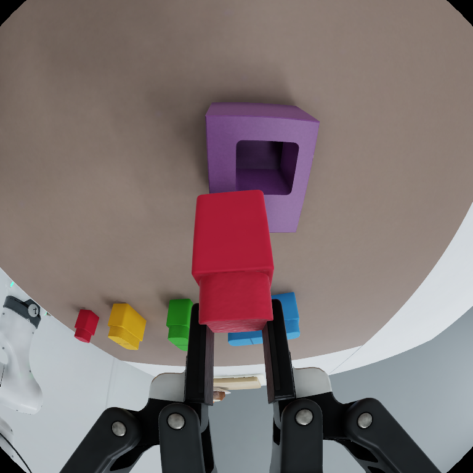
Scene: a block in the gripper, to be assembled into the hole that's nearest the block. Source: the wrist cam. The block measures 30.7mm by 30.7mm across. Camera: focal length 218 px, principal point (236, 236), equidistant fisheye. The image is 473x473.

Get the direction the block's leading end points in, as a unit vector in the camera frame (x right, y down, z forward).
[-0.04, -0.82, 0.57]
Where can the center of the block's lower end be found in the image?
(232, 213)
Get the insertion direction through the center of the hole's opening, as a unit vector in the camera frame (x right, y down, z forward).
[-0.03, -0.69, 0.72]
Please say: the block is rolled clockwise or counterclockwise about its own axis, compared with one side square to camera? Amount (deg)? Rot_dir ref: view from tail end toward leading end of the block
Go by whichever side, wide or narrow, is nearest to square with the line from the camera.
4° counterclockwise
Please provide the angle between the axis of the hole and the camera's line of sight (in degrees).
27
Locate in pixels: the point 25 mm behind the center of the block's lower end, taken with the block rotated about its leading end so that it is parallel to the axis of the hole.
(233, 250)
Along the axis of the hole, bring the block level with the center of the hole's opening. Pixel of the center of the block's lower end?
(231, 196)
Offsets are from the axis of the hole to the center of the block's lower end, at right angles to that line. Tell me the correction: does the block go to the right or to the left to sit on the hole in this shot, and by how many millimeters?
To the right, 20.4 millimeters
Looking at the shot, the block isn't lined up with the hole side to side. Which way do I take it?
Right
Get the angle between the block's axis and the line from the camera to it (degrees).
49
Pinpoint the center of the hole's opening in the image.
(266, 169)
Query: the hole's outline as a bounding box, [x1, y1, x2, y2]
[235, 140, 299, 195]
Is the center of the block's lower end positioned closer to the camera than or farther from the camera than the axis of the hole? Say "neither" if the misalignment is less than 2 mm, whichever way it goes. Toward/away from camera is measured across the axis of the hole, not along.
Farther
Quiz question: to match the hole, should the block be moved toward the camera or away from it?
Toward it
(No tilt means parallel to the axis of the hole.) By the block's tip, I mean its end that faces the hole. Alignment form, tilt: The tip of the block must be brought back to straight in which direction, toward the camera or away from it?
The tip must be brought back 12° away from the camera.
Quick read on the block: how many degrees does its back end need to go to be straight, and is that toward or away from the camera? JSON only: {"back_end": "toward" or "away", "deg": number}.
{"back_end": "toward", "deg": 12}
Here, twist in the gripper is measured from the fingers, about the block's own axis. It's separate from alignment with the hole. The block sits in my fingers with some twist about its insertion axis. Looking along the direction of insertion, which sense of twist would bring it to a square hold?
Clockwise
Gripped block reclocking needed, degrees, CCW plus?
-3°
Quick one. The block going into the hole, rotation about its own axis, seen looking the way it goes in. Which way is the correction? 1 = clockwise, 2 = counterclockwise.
1
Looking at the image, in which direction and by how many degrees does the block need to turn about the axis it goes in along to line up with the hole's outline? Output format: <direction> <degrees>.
clockwise 6
